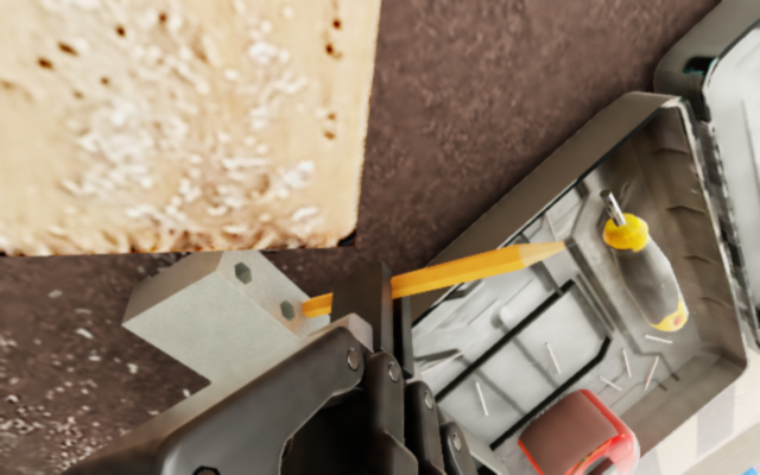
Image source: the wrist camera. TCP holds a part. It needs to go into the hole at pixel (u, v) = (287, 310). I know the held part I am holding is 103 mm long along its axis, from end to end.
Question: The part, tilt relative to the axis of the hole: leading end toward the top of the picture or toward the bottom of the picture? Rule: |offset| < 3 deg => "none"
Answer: Up
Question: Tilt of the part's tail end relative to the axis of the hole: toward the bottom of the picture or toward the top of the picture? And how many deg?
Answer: 8.7 deg down
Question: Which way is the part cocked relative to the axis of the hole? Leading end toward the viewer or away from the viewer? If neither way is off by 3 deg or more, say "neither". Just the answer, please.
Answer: Away
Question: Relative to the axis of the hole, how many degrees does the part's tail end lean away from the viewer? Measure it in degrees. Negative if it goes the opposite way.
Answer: -11.5
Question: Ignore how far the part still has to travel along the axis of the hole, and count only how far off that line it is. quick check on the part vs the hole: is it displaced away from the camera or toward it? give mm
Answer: away from the camera, 10.3 mm
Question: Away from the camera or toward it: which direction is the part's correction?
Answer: Toward the camera.
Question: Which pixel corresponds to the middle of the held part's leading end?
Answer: [308, 308]
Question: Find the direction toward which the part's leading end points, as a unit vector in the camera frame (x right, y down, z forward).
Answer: [-0.81, 0.27, 0.52]
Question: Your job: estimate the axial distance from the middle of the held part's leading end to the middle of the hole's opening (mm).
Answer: 2.1
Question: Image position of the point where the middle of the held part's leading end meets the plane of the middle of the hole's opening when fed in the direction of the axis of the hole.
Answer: [304, 310]
